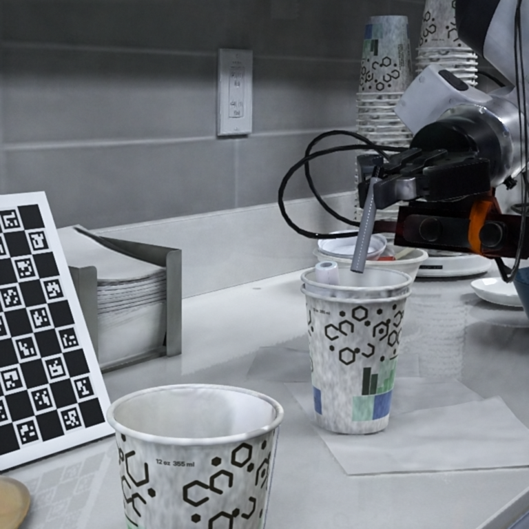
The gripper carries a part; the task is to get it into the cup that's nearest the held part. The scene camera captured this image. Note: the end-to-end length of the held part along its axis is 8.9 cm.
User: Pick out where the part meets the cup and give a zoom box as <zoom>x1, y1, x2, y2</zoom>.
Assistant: <zoom>270, 150, 490, 370</zoom>
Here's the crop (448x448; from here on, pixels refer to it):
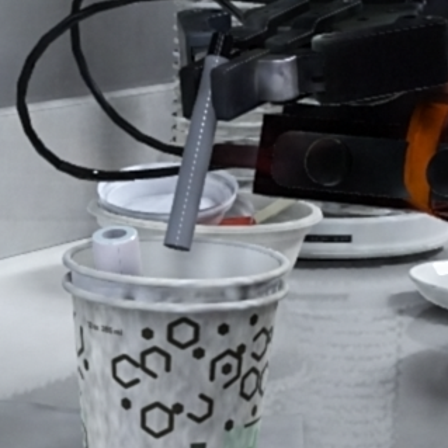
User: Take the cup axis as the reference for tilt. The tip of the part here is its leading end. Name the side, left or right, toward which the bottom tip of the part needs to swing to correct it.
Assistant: right
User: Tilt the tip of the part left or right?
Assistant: Right
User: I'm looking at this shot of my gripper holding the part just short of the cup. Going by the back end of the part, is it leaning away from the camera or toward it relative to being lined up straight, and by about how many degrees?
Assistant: Away from the camera, 21°
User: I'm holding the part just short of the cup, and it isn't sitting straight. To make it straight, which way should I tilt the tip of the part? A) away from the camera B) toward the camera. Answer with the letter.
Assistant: A
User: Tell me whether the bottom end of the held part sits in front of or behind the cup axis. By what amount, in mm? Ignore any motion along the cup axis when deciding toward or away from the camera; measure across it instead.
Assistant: Unclear from this view: probably between 10.0 mm in front and 3.0 mm behind. I'd look again from closer, or from another side.
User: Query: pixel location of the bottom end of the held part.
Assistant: (176, 247)
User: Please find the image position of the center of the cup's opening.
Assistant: (175, 258)
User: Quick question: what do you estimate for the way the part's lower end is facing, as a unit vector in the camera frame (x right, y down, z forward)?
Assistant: [-0.22, 0.96, -0.16]
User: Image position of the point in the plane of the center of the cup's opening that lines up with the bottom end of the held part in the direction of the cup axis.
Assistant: (176, 258)
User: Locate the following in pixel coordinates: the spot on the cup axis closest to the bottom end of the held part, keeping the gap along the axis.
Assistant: (175, 247)
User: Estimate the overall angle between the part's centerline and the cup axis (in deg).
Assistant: 23°
